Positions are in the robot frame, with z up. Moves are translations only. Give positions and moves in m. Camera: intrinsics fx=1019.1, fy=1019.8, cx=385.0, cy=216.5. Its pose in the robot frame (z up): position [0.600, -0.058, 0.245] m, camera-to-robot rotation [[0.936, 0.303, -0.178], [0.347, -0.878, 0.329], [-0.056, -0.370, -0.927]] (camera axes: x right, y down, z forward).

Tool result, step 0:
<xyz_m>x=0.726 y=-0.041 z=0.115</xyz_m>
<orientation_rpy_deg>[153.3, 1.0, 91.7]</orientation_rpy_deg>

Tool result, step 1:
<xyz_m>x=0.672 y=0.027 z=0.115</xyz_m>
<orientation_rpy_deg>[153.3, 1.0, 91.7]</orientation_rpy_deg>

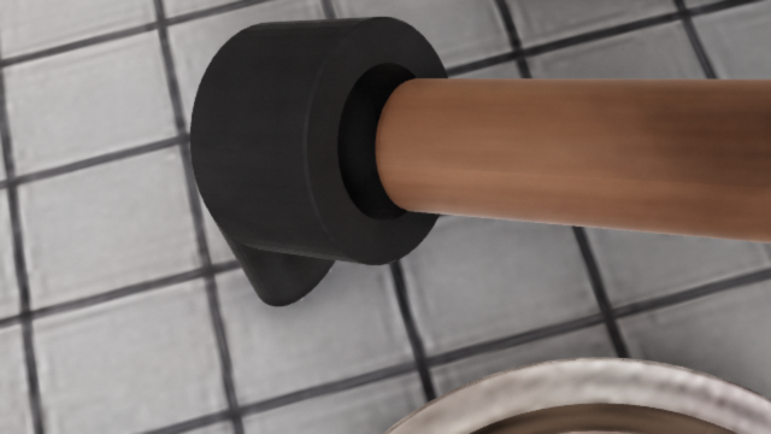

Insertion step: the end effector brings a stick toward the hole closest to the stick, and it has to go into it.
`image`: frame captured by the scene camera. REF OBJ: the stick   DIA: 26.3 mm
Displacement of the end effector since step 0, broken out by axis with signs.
x=-0.054 y=0.068 z=0.000
